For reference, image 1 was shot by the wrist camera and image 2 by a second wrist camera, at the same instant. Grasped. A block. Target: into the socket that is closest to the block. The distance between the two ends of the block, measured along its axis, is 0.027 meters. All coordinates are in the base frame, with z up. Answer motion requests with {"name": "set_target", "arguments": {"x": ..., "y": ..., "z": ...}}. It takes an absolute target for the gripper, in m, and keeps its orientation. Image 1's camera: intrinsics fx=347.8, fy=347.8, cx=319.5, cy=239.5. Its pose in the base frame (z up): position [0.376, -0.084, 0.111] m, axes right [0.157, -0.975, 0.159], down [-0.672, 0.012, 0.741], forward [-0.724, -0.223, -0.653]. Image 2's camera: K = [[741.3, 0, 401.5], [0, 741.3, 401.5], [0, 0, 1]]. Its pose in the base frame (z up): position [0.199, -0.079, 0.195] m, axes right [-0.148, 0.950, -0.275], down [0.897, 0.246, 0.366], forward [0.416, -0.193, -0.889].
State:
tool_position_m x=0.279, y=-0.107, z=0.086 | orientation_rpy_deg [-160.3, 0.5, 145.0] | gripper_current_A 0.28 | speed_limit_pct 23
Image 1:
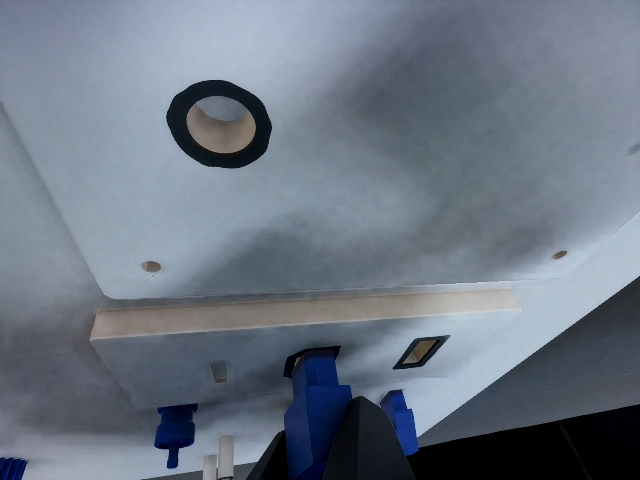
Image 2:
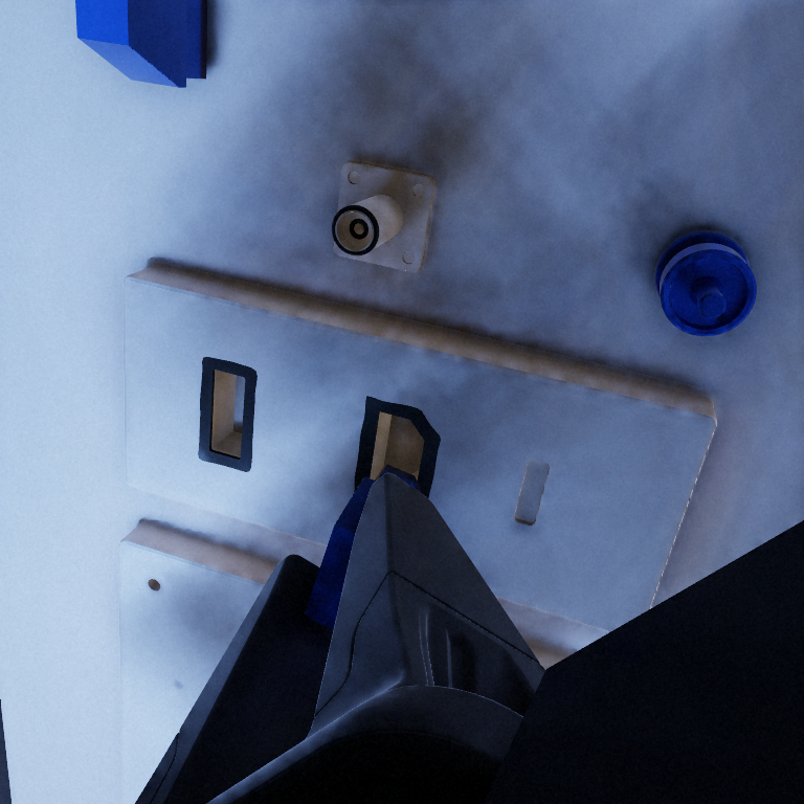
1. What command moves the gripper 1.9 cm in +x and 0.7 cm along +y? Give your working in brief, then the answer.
Now at x=0.279, y=-0.107, z=0.086
Move by x=0.019, y=0.007, z=0.000
x: 0.279 + 0.019 = 0.298
y: -0.107 + 0.007 = -0.100
z: 0.086 + 0.000 = 0.086
Answer: {"name": "set_target", "arguments": {"x": 0.298, "y": -0.100, "z": 0.086}}
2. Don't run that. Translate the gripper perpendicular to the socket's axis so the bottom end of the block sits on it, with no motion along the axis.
{"name": "set_target", "arguments": {"x": 0.270, "y": -0.109, "z": 0.086}}
